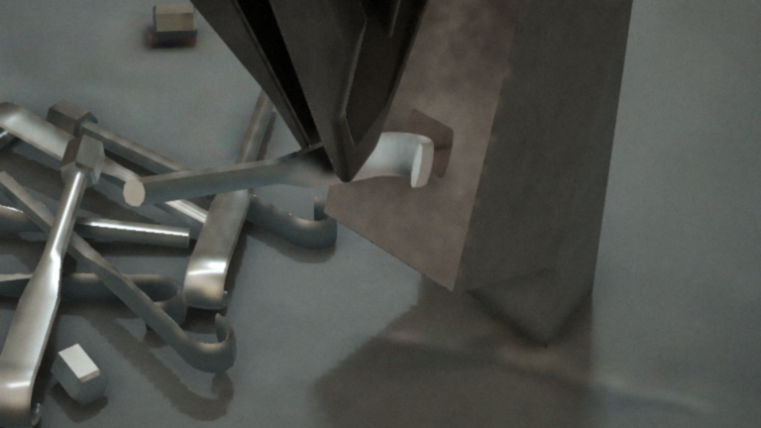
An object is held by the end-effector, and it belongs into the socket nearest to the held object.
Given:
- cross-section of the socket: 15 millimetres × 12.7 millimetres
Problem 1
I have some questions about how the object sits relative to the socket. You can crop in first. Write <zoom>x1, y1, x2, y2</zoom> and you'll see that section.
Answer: <zoom>190, 30, 470, 310</zoom>
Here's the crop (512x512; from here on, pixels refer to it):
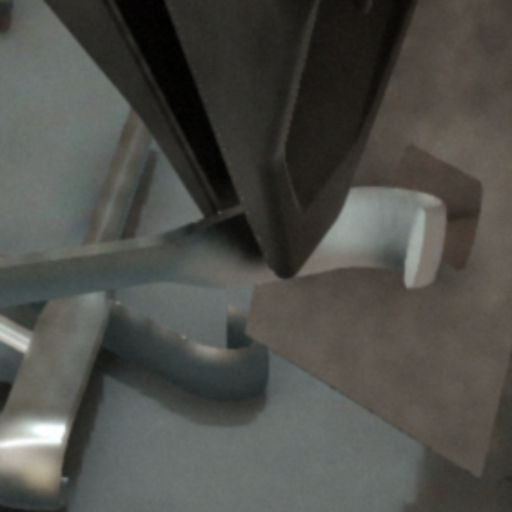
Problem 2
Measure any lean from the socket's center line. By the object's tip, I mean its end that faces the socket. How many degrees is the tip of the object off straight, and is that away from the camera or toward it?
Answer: 14°, away from the camera
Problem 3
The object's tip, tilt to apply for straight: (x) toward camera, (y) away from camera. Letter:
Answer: x
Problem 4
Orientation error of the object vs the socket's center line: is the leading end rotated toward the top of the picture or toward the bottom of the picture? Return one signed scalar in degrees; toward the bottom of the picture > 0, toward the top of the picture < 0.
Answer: 1
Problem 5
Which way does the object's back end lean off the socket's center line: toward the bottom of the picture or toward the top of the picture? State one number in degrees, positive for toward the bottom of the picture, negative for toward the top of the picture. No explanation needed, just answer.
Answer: -1
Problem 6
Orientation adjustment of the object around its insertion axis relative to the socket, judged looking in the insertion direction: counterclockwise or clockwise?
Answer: clockwise
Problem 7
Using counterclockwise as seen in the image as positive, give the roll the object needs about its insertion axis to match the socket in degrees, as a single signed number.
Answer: -8
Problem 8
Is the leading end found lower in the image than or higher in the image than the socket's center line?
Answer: lower
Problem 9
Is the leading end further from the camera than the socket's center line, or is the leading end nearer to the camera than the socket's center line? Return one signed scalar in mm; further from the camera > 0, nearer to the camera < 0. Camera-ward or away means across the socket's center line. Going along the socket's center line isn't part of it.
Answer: 2
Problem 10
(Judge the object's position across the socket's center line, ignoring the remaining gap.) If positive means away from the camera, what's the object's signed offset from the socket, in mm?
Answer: +2 mm
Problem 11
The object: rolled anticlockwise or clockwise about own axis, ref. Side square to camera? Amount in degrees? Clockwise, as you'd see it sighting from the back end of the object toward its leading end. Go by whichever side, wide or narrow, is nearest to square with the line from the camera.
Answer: clockwise, 22°
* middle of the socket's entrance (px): [434, 207]
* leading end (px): [422, 232]
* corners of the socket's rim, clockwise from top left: [403, 139], [487, 184], [466, 275], [384, 228]
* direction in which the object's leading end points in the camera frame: [0.53, -0.11, 0.84]
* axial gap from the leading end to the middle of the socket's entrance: 1 mm
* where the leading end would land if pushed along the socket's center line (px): [425, 232]
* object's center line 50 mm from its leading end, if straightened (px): [131, 292]
